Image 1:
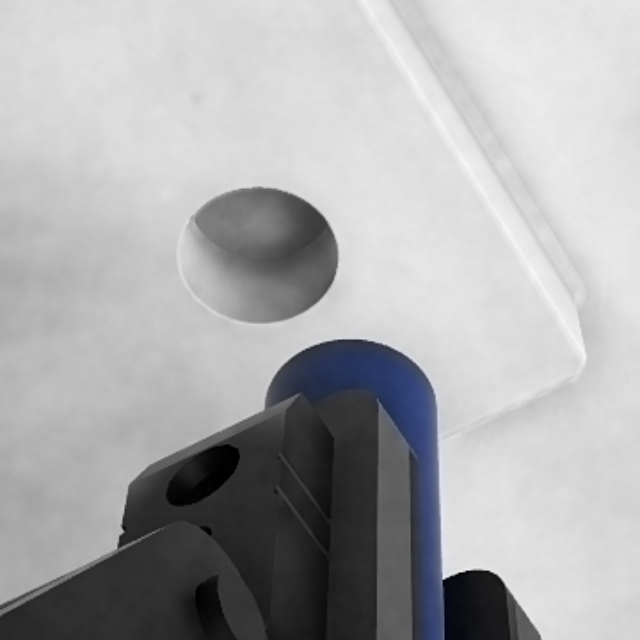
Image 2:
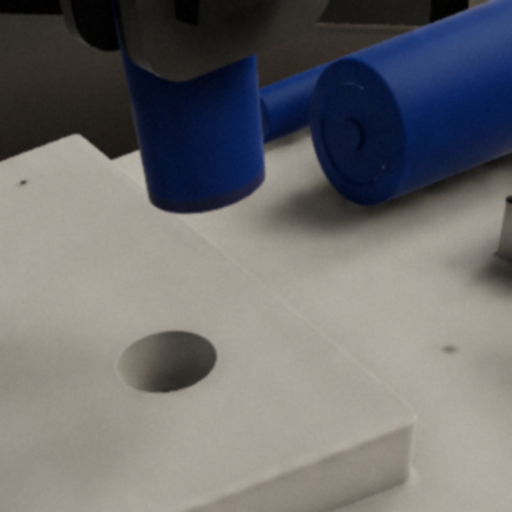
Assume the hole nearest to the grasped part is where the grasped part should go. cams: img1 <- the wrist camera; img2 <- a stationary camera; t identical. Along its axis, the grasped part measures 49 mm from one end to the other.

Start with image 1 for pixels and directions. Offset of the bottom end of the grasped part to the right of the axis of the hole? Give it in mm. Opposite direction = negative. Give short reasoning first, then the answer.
Leading end at (350, 408), hole at (258, 257)
Gap along the axis ≈ 30.1 mm
Pushed straight in, it lands at (347, 244)
Its miss has a component of 88.9 px to the right
Scale that way ≈ 9.4 px/mm
Offset = 88.9 / 9.4 = 9.5 mm
Answer: +9.5
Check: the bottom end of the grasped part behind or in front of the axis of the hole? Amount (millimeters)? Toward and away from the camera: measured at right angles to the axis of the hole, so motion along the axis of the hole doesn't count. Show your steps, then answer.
Image 1: leading end at (350, 408), hole at (258, 257)
Image 2: leading end at (205, 187), hole at (165, 359)
Let g be the gap along the axis, d the offset away from image 1's camera, and s the offset to the right in image 1
s ≈ 9.5 mm
In image 1 it looks 13.7 mm out along the axis: 0.52 g + 0.86 d - 0.04 s = 13.7
In image 2 it looks 23.5 mm out along the axis: 0.79 g - 0.6 d - 0.14 s = 23.5
Solving: g = 30.1 mm, d = -1.8 mm
Answer: in front, 1.8 mm
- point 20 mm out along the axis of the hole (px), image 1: (253, 362)
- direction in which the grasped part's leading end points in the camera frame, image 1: [-0.01, -0.52, 0.85]
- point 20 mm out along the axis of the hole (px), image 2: (148, 260)
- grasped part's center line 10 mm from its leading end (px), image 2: (196, 119)
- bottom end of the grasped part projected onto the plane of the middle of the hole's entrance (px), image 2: (222, 351)
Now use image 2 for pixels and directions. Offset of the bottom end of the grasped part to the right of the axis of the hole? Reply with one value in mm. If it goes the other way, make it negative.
+9.6
